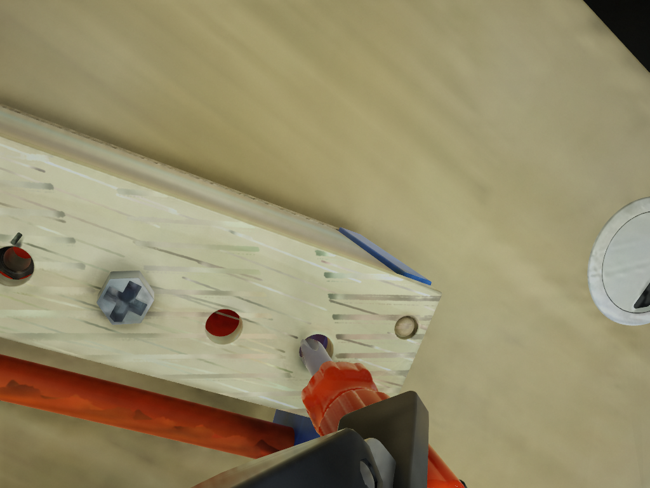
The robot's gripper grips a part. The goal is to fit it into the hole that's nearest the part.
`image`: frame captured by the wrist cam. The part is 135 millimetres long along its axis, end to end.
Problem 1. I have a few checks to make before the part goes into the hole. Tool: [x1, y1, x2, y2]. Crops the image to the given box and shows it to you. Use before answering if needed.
[250, 300, 350, 400]
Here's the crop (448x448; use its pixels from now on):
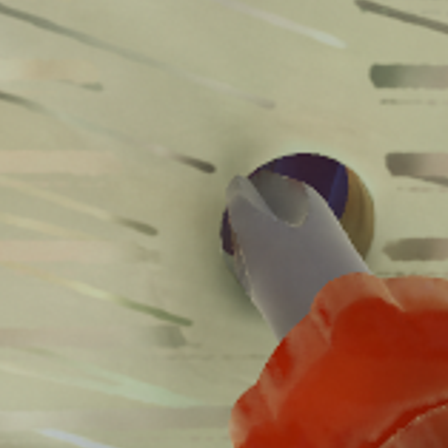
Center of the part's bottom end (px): (251, 193)
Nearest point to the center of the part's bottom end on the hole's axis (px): (305, 240)
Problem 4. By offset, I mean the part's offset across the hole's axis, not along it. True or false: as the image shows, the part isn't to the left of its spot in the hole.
False
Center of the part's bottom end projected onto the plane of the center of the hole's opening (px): (244, 182)
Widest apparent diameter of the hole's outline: 158 px
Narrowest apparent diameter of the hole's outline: 141 px
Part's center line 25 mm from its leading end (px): (310, 286)
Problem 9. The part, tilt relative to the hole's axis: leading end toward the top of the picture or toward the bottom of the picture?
Down
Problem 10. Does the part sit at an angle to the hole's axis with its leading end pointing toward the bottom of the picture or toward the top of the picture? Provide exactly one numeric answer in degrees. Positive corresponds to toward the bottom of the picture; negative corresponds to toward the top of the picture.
4
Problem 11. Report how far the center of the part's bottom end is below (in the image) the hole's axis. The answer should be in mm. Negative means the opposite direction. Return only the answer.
-5.2
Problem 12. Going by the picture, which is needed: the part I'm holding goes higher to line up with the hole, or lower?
lower
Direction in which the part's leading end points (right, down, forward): [-0.22, -0.16, 0.96]
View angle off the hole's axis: 27 degrees
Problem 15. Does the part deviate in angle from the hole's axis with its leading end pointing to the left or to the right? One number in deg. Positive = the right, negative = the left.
2
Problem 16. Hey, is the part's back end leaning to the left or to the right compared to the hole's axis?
Left
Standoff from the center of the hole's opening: 2.8 mm
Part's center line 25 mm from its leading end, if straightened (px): (322, 304)
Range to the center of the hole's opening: 27.5 cm
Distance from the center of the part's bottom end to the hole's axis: 7.2 mm
